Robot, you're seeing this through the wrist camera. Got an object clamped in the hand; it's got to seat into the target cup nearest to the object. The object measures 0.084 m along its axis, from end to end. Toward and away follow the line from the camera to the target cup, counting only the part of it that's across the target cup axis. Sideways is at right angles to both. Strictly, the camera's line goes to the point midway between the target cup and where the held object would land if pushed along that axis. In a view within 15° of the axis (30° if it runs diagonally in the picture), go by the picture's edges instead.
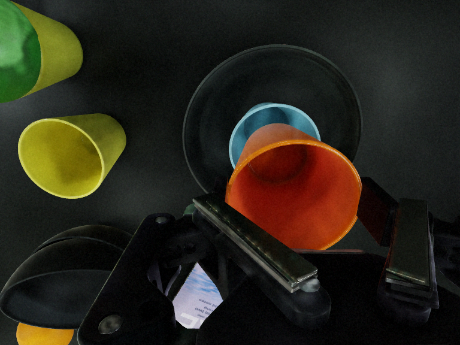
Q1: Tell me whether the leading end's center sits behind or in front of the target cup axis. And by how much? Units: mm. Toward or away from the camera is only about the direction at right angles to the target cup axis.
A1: behind, 2.9 mm
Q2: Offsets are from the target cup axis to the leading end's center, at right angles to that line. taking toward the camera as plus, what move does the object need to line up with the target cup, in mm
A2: +2.9 mm
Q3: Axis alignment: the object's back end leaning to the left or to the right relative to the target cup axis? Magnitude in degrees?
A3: 0°
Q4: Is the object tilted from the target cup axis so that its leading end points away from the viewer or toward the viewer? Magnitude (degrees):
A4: toward, 1°
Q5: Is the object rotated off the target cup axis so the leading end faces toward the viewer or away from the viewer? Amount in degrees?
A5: toward, 1°
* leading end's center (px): (275, 154)
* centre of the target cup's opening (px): (274, 150)
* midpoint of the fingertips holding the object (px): (288, 185)
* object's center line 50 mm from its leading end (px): (284, 179)
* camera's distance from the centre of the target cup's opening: 23.6 cm
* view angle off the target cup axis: 20°
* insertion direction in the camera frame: [0.04, -0.39, 0.92]
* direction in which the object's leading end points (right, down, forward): [0.04, -0.41, 0.91]
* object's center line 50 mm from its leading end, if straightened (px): (284, 178)
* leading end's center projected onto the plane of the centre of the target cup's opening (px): (275, 153)
